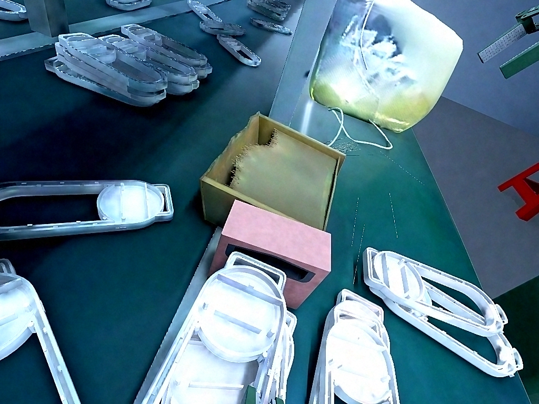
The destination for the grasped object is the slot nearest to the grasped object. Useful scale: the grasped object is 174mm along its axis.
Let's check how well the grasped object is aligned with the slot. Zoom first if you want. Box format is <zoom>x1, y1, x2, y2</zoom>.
<zoom>170, 164, 410, 404</zoom>
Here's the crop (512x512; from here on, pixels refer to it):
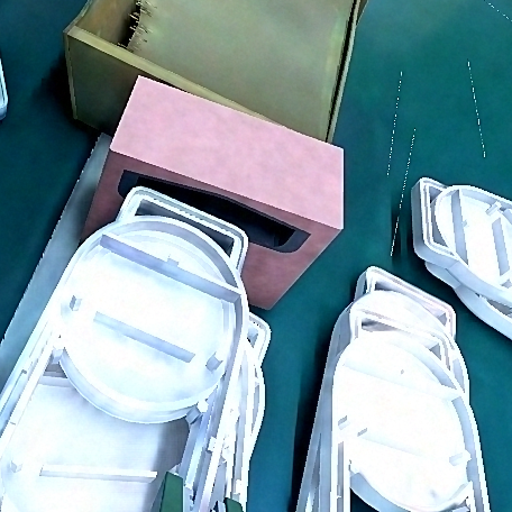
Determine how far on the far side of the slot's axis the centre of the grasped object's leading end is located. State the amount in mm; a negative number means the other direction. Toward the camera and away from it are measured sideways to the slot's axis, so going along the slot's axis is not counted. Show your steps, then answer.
Leading end at (188, 214), slot at (213, 211)
Gap along the axis ≈ 5.7 mm
Pushed straight in, it lands at (191, 202)
Its miss has a component of 4.1 px nearer to the camera
Scale that way ≈ 1.52 px/mm
Offset = 4.1 / 1.52 = 2.7 mm
Answer: -2.7
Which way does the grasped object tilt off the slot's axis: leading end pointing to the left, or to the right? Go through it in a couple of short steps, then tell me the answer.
Leading end at (188, 214)
50 mm back along its center line: (143, 337)
If it were straight, that would be at (158, 342)
The difference has a component of 15.5 px to the left
At about 3.13 px/mm, that's 15.5 / 3.13 = 5.0 mm
Its rear end leans asin(5.0 / 50) = 6° that way, so its leading end points to the right
Answer: right
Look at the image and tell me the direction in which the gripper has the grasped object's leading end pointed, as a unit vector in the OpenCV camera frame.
[0.26, -0.61, 0.75]
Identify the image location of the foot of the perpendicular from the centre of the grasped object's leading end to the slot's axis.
(211, 223)
